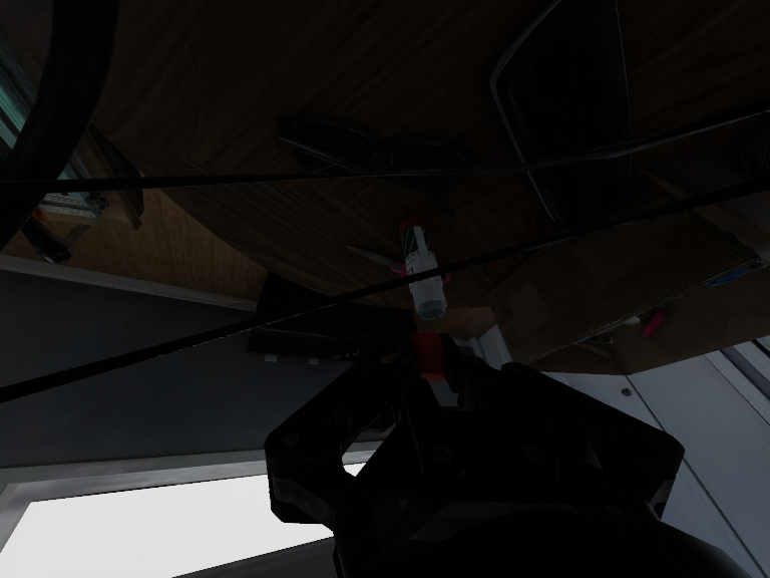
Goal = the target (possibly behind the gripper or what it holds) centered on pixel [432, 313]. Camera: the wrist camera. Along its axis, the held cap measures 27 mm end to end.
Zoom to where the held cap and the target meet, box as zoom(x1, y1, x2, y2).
zoom(350, 290, 470, 410)
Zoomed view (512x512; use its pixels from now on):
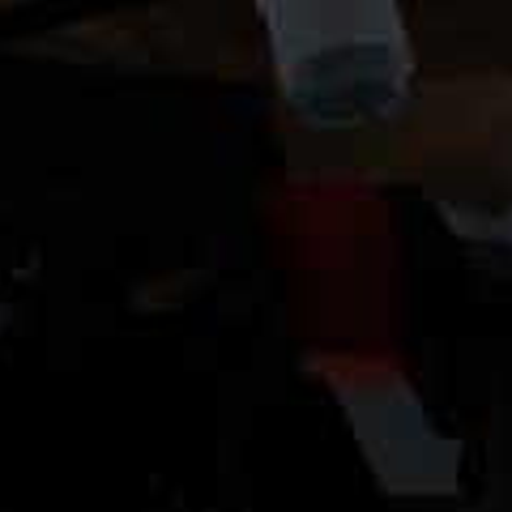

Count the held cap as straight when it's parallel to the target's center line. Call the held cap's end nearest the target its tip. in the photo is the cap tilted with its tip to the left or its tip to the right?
right

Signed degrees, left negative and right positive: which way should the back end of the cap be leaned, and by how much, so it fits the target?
+4°

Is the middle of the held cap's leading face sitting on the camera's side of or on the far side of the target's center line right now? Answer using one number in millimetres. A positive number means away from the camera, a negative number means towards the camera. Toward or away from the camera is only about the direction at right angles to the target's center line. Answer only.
2
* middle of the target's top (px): [351, 101]
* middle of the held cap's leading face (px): [311, 212]
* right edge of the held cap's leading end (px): [391, 204]
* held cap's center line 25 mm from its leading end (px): [327, 366]
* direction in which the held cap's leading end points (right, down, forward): [0.00, -0.81, 0.59]
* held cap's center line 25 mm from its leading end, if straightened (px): [339, 365]
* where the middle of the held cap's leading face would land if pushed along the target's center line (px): [293, 117]
